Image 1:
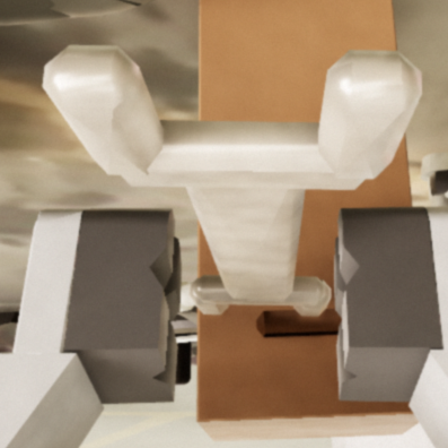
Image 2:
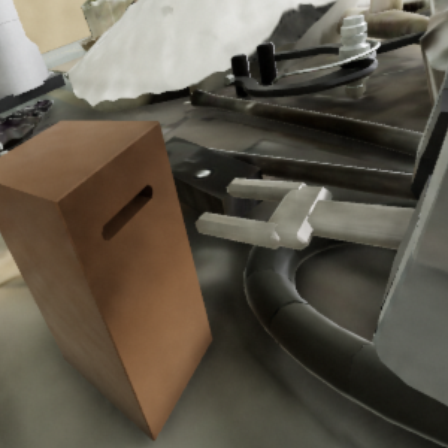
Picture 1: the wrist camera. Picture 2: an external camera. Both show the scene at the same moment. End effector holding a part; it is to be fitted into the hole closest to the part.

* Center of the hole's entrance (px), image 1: (316, 322)
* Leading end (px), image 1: (261, 304)
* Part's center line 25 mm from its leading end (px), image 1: (258, 281)
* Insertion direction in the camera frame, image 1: [0.00, 0.42, 0.91]
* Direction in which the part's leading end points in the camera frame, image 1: [-0.01, 0.34, 0.94]
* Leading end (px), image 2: (214, 203)
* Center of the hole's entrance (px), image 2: (129, 211)
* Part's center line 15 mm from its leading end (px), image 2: (291, 213)
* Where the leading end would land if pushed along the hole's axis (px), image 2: (149, 190)
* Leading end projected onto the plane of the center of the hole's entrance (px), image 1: (263, 326)
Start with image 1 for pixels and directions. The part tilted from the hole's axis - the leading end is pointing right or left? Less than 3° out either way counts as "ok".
ok
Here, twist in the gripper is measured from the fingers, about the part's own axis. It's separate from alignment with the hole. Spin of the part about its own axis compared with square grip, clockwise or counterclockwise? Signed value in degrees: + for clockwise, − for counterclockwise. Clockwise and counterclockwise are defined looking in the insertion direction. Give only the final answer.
1
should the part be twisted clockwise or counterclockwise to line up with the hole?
counterclockwise
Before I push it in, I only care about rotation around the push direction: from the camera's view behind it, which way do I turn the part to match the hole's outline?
Counterclockwise
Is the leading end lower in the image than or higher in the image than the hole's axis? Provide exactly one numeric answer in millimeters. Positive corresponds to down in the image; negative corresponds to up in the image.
1
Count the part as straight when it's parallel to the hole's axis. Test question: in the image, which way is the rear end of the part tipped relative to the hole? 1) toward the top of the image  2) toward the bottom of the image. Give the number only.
2
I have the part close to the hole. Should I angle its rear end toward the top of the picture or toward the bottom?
Top
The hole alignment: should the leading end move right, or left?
Right
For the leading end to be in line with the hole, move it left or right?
Right
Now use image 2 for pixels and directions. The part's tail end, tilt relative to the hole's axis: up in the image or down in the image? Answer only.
Up
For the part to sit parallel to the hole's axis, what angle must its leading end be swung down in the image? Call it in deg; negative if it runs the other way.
-4
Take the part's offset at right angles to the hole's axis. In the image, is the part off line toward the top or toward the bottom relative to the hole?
Toward the top
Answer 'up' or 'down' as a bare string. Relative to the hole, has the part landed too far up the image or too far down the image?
up
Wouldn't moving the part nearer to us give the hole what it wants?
Yes
